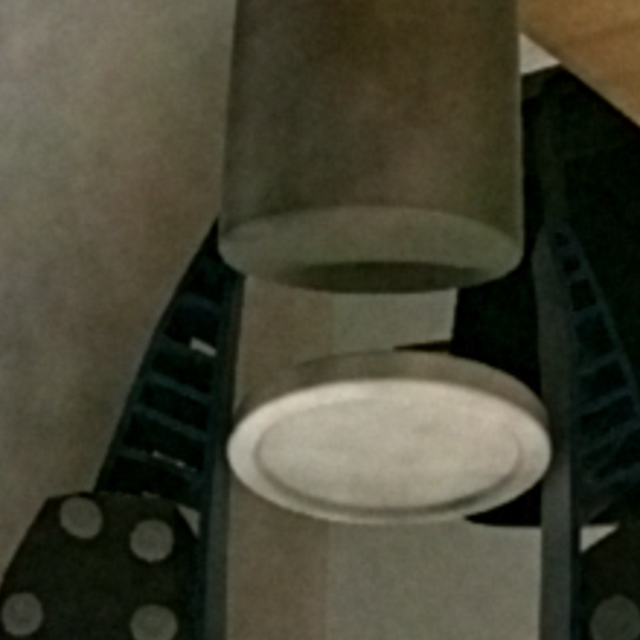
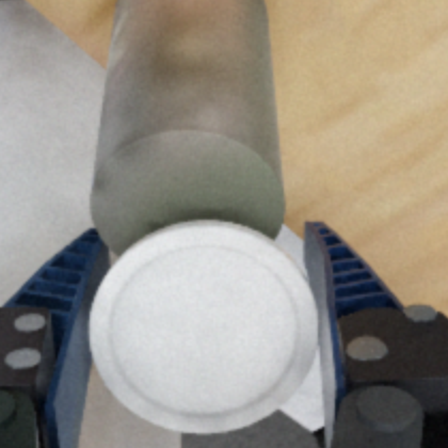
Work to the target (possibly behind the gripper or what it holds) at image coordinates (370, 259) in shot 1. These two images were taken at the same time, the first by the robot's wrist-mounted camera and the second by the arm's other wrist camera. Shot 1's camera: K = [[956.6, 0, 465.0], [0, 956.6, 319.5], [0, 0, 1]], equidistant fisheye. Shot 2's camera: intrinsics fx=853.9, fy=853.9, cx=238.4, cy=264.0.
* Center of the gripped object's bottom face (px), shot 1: (390, 432)
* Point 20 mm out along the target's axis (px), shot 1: (368, 416)
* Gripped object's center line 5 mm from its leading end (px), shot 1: (389, 465)
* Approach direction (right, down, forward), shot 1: [-0.01, -0.98, 0.22]
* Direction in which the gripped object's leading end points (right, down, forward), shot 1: [-0.03, -0.83, 0.56]
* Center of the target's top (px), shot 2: (188, 212)
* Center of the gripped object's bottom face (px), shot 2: (205, 324)
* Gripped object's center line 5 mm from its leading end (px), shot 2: (204, 336)
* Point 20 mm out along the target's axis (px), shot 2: (187, 283)
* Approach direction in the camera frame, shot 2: [-0.03, -0.69, 0.73]
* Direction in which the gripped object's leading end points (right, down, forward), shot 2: [-0.02, -0.37, 0.93]
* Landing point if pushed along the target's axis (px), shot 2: (204, 249)
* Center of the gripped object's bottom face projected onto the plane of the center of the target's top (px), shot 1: (391, 280)
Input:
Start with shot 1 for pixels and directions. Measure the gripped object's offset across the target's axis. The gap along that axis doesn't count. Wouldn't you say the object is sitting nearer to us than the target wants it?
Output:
No
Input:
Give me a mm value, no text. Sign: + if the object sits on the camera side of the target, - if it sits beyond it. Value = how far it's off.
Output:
-10.3
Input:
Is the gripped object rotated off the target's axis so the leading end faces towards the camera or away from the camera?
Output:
Away
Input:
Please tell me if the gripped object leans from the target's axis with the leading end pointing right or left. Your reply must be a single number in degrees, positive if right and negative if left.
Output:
0
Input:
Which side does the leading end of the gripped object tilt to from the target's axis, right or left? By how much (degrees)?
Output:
0 deg
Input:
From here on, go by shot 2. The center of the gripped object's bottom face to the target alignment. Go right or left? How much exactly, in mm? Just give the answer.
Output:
Left, 3.3 mm
